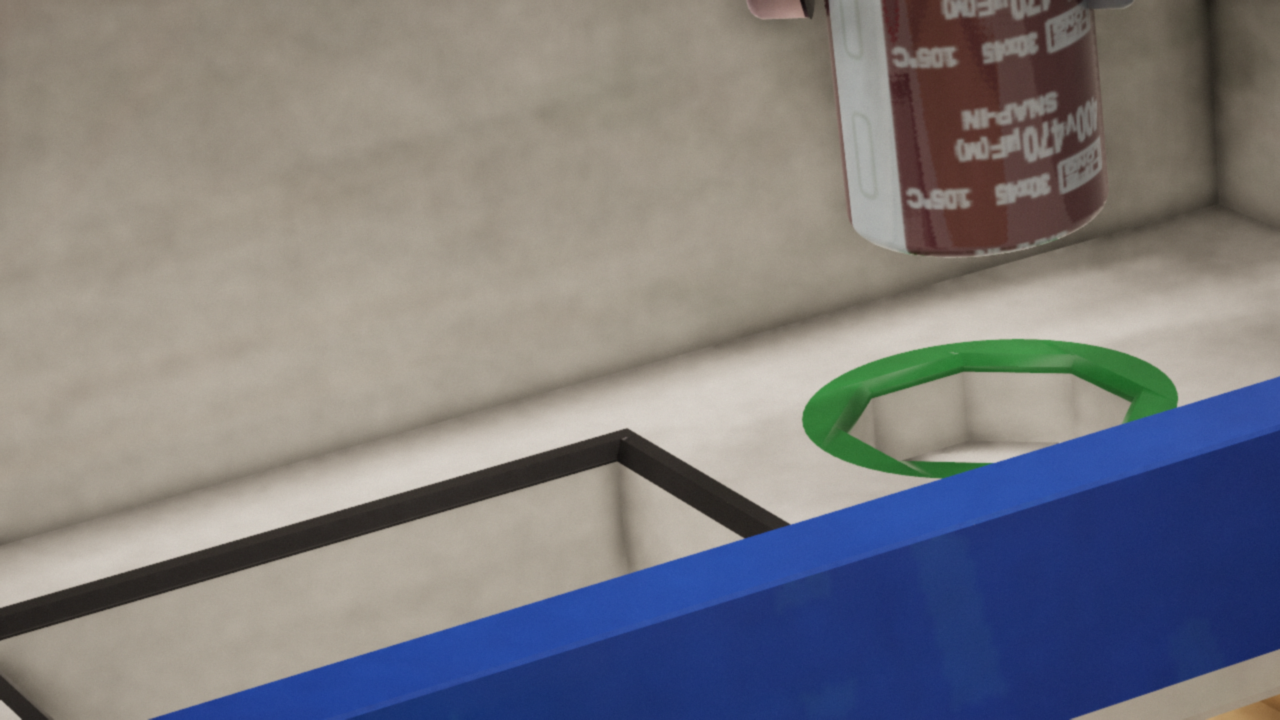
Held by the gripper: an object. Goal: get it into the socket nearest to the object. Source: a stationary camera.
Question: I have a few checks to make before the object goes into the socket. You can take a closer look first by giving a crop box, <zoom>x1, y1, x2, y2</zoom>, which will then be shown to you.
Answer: <zoom>620, 0, 1280, 660</zoom>
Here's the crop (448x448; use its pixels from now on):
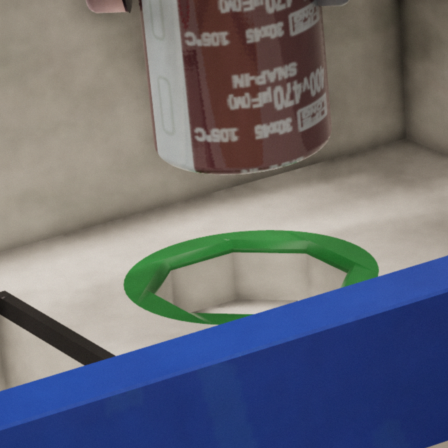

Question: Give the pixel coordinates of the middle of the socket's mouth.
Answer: [250, 275]

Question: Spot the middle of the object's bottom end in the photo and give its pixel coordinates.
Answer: [243, 144]

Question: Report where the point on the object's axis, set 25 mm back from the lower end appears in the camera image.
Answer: [230, 6]

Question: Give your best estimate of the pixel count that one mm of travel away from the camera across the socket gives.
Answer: 2.1

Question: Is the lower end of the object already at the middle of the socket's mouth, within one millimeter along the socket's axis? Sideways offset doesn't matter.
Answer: No

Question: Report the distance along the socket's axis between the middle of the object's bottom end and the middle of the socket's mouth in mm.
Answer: 22.6 mm

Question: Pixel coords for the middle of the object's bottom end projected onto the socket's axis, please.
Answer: [242, 152]

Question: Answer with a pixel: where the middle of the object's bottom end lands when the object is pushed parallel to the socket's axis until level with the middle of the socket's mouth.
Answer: [251, 267]

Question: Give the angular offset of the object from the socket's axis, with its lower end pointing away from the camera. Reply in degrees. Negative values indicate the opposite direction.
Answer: 2

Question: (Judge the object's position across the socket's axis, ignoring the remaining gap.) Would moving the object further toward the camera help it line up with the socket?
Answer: Yes

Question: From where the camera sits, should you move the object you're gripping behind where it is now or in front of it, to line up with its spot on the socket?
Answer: In front

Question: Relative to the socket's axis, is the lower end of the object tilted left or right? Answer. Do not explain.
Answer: Right

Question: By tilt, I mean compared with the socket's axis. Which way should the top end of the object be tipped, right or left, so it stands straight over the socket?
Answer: It should be tipped right.
